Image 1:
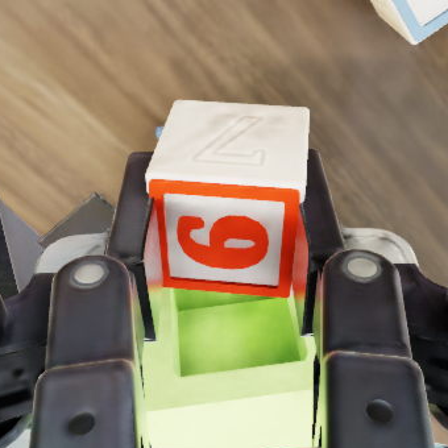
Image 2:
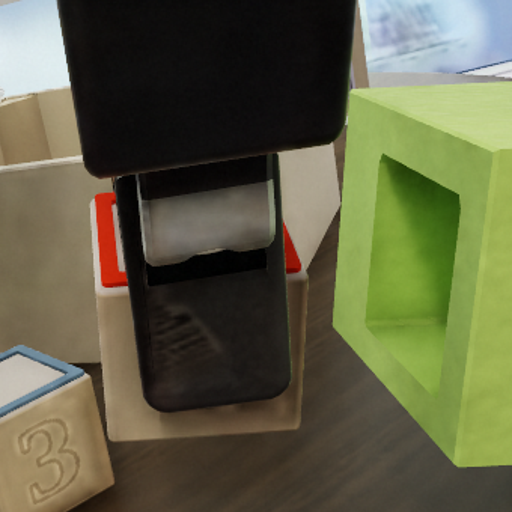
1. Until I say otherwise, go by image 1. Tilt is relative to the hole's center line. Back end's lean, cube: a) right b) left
a
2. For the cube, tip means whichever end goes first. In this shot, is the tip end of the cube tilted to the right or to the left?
It's tilted to the left.
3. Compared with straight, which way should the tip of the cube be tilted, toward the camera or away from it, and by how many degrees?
Away from the camera, 4°
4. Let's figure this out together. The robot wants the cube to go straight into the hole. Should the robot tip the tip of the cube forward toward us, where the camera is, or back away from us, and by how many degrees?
Back away from us, 4 degrees.
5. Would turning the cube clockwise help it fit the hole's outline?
No.
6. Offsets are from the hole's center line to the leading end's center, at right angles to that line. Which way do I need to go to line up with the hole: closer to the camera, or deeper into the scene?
Closer to the camera.
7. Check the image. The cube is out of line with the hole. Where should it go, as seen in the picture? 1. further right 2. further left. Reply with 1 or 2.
2
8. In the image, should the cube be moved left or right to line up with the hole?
Left
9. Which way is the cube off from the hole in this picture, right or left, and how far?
Right, 0.9 mm
